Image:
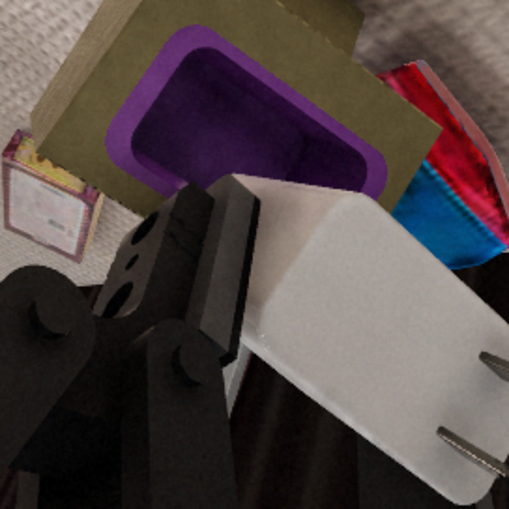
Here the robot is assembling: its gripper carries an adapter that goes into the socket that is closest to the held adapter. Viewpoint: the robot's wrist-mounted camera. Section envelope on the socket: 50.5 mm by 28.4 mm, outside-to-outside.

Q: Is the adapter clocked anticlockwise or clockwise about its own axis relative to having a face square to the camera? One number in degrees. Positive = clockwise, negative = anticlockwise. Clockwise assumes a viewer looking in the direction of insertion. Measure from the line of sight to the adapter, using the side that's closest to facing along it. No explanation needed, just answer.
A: 13
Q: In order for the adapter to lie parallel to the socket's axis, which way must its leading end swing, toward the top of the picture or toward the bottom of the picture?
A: up
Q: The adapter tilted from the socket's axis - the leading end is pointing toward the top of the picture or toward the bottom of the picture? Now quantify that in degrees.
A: 8° down
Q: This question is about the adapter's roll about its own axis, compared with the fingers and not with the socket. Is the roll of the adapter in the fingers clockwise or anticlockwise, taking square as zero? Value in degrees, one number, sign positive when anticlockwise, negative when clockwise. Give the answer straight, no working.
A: 0
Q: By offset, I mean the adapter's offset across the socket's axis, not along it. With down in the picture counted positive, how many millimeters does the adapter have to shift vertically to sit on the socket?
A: -26 mm
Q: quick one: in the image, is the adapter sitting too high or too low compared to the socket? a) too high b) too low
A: b
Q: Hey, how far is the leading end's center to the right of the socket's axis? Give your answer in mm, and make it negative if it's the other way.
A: 2
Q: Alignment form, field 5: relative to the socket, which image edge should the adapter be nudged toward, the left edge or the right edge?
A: Left edge
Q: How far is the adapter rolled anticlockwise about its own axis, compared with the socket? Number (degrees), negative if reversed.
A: -7
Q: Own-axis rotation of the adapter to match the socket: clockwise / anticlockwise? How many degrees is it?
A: 7° anticlockwise
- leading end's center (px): (274,284)
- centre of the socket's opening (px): (255,158)
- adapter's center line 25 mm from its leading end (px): (333,312)
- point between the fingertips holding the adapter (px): (311,318)
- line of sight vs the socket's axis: 21°
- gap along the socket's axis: 6 mm
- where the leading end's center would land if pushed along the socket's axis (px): (266,276)
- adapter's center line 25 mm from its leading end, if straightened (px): (323,334)
